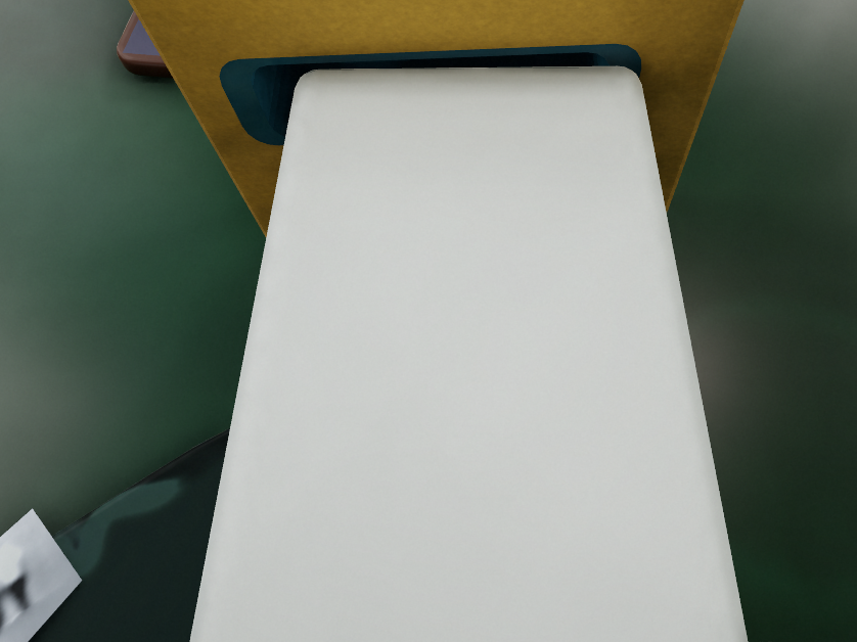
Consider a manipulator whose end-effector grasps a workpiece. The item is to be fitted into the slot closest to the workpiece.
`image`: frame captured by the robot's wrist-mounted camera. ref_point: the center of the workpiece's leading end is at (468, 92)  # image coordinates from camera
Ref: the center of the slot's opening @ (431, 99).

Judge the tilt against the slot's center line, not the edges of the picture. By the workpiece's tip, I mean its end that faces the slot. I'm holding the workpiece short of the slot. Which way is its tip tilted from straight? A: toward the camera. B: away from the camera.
B
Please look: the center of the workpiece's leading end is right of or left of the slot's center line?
right
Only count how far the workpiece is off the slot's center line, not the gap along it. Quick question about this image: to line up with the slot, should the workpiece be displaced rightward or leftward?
It should be displaced leftward.
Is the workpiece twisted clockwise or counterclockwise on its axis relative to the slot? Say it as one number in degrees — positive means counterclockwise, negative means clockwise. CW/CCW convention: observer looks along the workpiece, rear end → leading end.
-2
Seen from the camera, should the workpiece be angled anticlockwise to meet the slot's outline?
Yes
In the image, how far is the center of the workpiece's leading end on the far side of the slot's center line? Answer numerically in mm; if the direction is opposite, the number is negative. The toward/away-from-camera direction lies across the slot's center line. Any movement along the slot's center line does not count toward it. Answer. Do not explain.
-3.9
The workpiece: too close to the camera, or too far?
Too close
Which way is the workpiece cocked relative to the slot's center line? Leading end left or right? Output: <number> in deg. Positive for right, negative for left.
1
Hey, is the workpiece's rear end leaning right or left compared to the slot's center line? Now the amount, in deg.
1° left
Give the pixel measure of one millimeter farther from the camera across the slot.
3.1
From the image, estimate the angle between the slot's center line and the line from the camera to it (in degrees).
49
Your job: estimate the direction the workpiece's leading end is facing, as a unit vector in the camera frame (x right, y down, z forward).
[0.00, -0.83, 0.55]
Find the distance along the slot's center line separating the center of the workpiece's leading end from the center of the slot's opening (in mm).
1.5
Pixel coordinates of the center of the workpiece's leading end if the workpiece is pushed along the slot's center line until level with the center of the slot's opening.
(468, 87)
